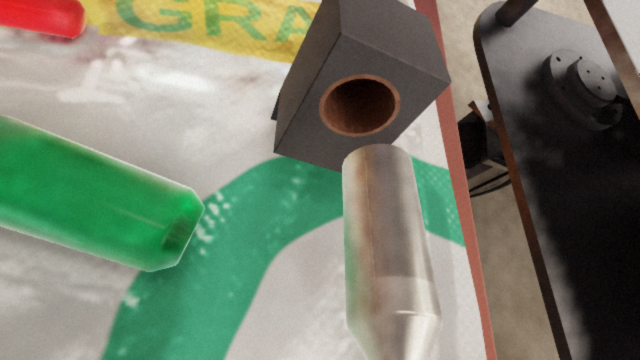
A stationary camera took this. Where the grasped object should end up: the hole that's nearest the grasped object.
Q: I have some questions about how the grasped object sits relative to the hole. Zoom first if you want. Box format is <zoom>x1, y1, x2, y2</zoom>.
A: <zoom>220, 30, 550, 360</zoom>
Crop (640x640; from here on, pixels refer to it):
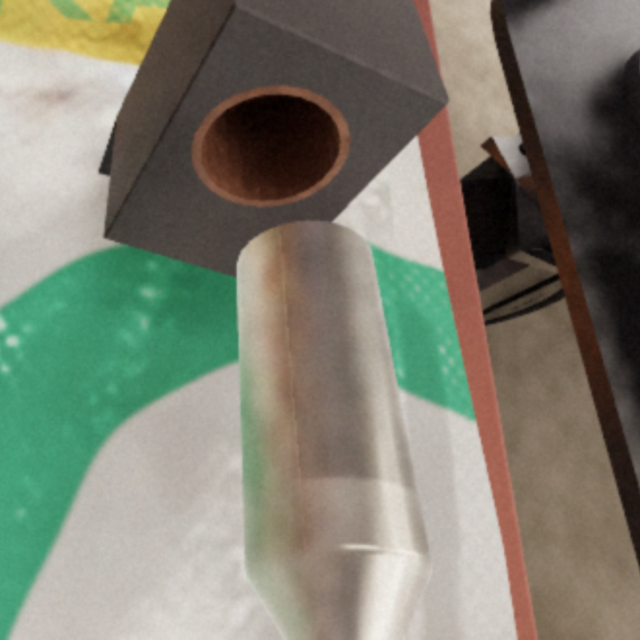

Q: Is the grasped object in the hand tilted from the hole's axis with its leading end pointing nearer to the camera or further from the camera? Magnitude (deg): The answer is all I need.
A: Further, 1 degree

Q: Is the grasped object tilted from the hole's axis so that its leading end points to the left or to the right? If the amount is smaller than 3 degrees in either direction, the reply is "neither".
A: neither

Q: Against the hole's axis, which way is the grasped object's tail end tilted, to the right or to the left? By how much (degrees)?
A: 0 degrees
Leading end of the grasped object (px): [303, 264]
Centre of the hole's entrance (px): [269, 152]
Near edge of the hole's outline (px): [262, 95]
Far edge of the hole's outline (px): [275, 200]
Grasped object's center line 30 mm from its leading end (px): [331, 504]
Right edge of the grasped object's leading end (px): [372, 256]
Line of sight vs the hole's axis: 43 degrees
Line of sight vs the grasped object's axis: 51 degrees
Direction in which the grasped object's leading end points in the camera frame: [0.01, -0.80, 0.60]
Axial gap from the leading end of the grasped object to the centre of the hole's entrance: 22 mm
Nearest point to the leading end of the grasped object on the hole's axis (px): [281, 270]
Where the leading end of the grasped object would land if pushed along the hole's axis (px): [288, 145]
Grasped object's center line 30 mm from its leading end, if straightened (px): [333, 507]
